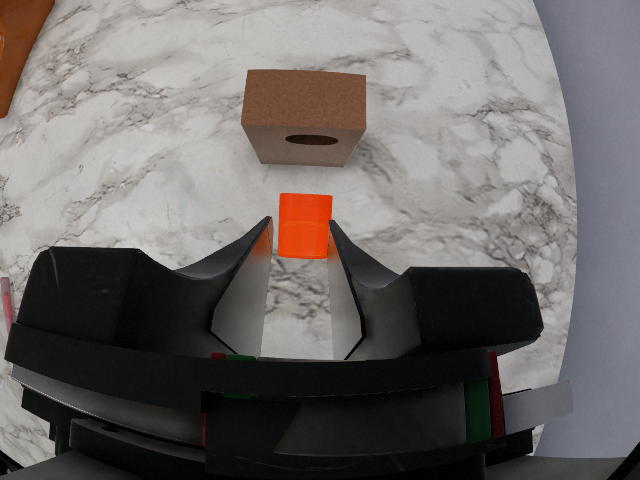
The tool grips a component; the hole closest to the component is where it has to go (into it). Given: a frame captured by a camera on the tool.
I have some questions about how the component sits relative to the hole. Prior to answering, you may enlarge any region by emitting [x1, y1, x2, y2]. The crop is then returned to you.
[220, 100, 430, 310]
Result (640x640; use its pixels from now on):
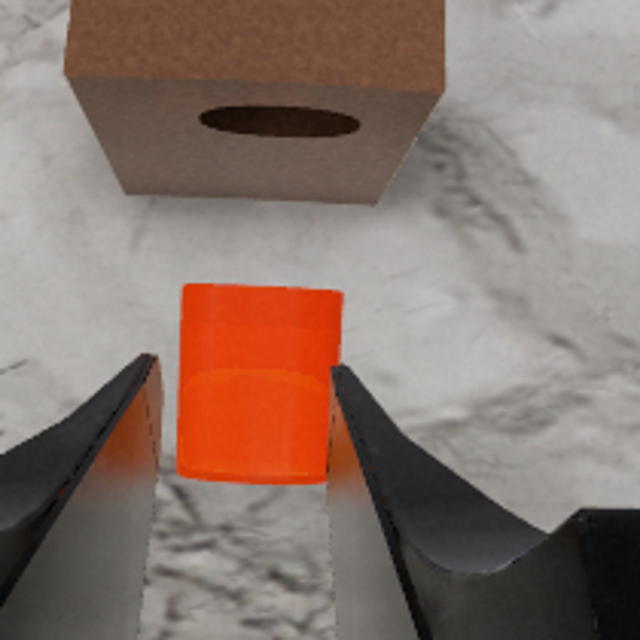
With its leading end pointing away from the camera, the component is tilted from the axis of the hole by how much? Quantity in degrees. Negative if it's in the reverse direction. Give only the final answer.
-6
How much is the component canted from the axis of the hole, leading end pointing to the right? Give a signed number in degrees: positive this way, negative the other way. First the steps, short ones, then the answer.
Leading end at [262, 287]
30 mm back along its center line: [254, 472]
If it were straight, that would be at [255, 474]
The difference has a component of 1.0 px to the left
At about 6.19 px/mm, that's 1.0 / 6.19 = 0.2 mm
Its rear end leans asin(0.2 / 30) = 0° that way
=> 0
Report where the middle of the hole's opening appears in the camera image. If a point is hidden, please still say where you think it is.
[279, 122]
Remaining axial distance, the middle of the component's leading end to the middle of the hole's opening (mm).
29.8 mm
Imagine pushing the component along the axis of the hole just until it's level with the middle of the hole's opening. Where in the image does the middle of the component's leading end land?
[271, 113]
